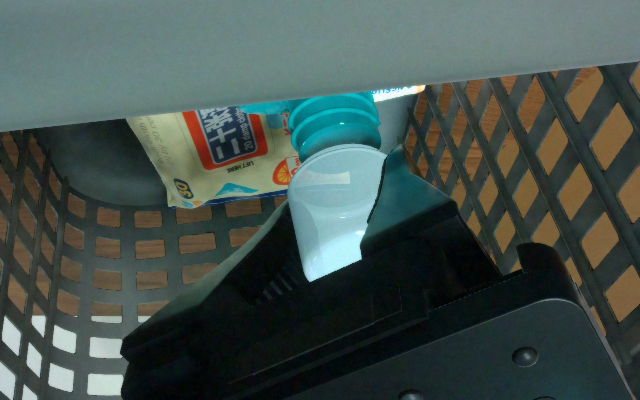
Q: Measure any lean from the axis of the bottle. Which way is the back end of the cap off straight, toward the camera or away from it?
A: Toward the camera, by 6°.
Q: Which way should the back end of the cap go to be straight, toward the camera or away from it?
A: Away from the camera, by 6°.
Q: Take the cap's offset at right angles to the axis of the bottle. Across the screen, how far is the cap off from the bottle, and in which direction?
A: 2 mm to the left
